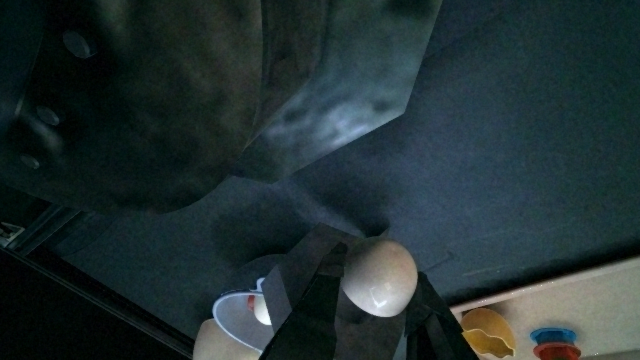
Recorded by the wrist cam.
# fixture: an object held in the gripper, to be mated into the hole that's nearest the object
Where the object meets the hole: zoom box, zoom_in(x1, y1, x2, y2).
zoom_in(300, 210, 450, 360)
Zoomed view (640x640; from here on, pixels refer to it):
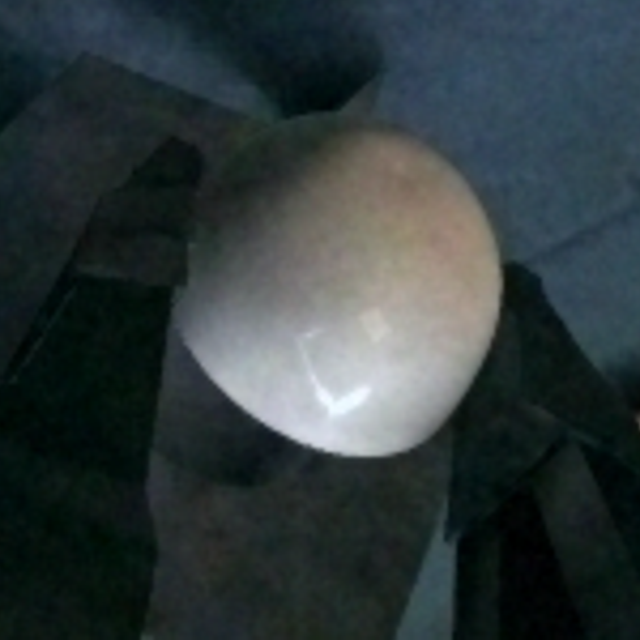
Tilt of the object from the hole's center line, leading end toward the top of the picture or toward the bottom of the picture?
down
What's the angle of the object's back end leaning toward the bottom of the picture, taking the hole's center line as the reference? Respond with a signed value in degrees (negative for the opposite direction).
-13
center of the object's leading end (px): (312, 308)
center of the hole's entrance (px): (210, 333)
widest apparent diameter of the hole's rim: 310 px
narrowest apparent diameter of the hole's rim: 223 px
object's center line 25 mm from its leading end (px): (396, 184)
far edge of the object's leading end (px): (398, 239)
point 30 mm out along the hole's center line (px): (340, 235)
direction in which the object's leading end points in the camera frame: [-0.28, 0.76, 0.59]
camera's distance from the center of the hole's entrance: 18.5 cm
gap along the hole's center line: 19.4 mm
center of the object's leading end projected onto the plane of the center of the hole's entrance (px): (229, 366)
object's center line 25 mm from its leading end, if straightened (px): (439, 217)
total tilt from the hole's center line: 13°
